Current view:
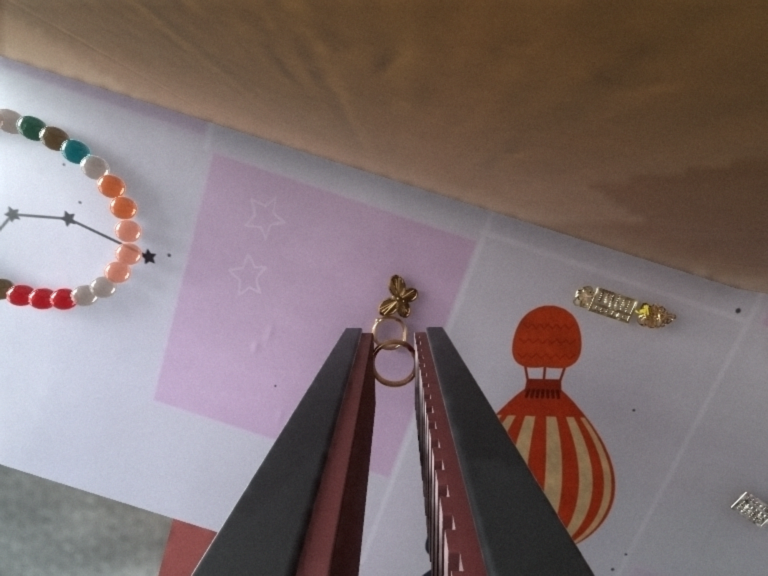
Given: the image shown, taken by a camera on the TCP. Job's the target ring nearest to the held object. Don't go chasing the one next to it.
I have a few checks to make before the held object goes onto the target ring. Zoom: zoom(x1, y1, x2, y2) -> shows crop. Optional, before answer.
zoom(310, 290, 440, 420)
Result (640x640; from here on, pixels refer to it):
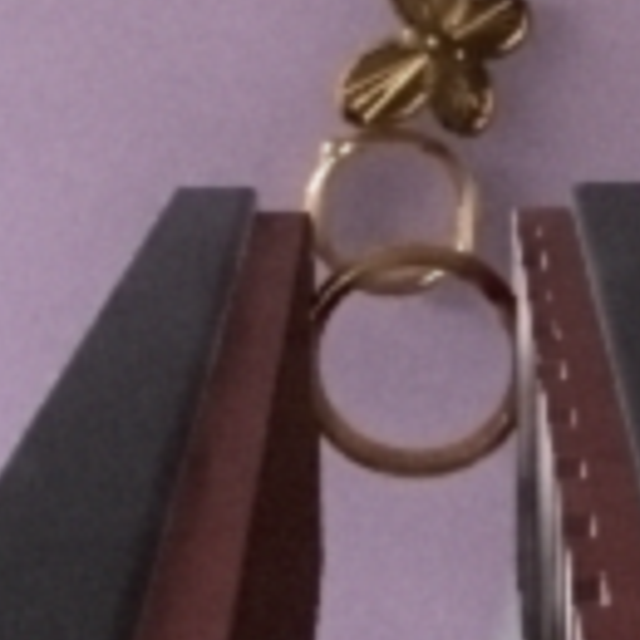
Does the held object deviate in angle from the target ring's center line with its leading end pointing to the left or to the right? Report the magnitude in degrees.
0°
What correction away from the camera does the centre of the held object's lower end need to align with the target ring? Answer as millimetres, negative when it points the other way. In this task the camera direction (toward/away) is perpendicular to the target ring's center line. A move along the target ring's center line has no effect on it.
2
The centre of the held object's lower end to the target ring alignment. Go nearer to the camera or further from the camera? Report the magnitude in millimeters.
further, 2 mm
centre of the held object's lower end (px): (421, 349)
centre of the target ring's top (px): (386, 213)
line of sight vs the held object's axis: 20°
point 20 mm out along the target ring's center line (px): (378, 304)
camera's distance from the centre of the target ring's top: 12.5 cm
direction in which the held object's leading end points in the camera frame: [0.03, -0.15, 0.99]
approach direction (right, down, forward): [0.04, -0.15, 0.99]
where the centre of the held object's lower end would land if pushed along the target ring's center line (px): (423, 186)
